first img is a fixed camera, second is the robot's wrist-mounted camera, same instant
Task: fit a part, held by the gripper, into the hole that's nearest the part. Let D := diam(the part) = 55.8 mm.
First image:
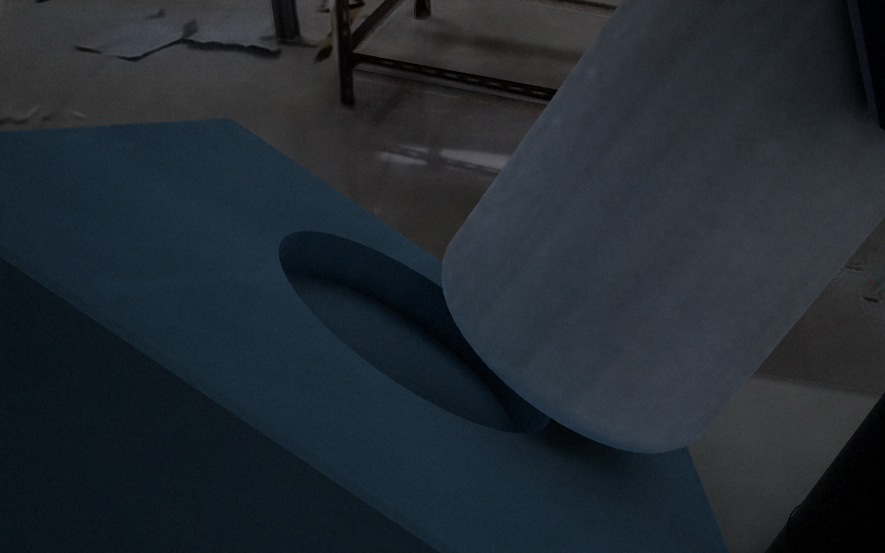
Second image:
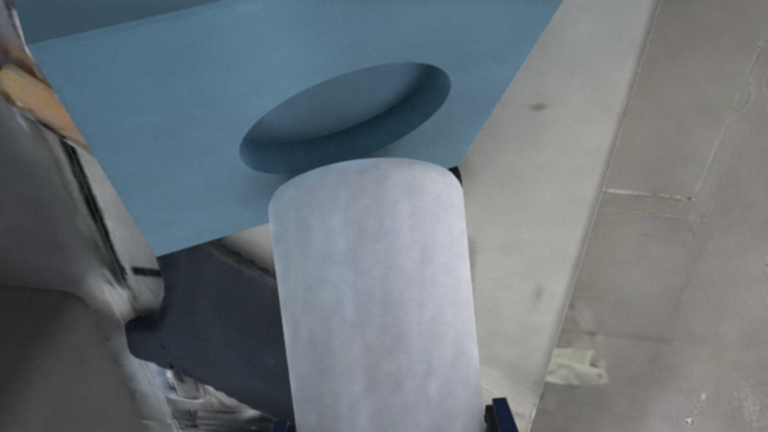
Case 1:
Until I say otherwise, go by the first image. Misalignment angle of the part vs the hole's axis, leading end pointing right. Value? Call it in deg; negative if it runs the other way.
0.5

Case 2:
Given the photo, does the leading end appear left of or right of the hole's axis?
Right

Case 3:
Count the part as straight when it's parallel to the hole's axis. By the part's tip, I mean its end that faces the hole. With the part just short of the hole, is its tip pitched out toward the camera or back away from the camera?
Back away from the camera

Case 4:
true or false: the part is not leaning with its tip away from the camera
false

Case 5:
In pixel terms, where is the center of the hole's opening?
(420, 323)

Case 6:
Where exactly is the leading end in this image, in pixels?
(565, 342)

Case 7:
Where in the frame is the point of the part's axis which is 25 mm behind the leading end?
(646, 238)

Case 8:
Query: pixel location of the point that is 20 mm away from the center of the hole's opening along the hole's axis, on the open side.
(481, 235)

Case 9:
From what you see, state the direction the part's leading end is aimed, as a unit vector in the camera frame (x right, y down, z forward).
[-0.47, 0.74, 0.48]

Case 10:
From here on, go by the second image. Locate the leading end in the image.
(364, 191)

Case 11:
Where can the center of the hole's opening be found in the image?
(347, 124)

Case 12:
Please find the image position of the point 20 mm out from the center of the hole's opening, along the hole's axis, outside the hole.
(373, 192)

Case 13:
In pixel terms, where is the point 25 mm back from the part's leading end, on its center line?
(373, 274)

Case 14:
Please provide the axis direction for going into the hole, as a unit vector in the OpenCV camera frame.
[-0.34, -0.91, 0.24]

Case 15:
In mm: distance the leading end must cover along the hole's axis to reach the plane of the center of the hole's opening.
12 mm

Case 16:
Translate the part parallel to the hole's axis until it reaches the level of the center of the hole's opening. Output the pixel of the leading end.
(351, 155)

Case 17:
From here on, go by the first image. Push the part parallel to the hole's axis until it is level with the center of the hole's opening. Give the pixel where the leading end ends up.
(529, 390)
